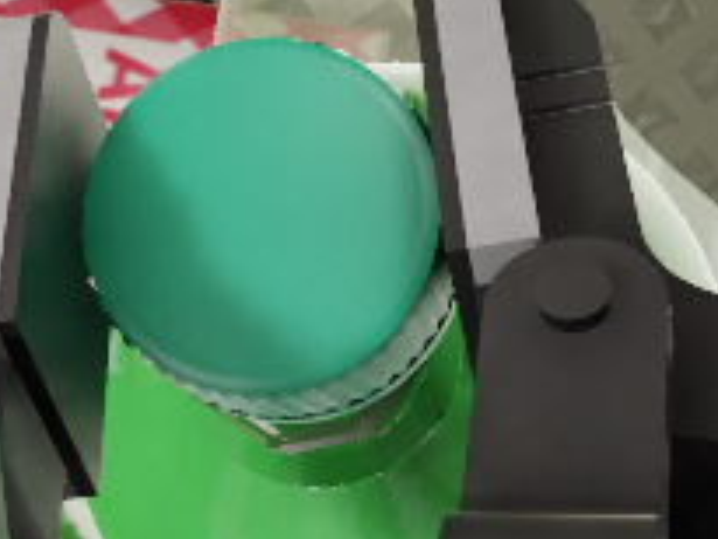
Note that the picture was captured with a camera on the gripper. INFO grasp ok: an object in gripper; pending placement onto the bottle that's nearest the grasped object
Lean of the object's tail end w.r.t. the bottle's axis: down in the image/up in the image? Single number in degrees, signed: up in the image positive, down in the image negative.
2
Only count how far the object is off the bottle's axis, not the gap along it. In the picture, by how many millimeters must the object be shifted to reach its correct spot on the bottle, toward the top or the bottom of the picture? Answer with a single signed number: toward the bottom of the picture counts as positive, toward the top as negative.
+3.5 mm
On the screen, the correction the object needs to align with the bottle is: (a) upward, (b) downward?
(b) downward
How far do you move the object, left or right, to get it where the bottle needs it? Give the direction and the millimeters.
5.5 mm left
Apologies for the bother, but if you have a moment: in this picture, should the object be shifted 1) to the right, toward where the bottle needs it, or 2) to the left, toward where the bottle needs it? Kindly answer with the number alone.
2
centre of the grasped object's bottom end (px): (291, 247)
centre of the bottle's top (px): (292, 326)
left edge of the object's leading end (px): (121, 253)
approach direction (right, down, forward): [0.21, 0.16, 0.96]
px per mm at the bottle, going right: 9.3
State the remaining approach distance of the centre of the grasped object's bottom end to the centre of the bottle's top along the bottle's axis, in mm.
Can't tell exactly when looking along the axis: roughly 13 to 34 mm. A side view would help.
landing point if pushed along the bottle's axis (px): (343, 291)
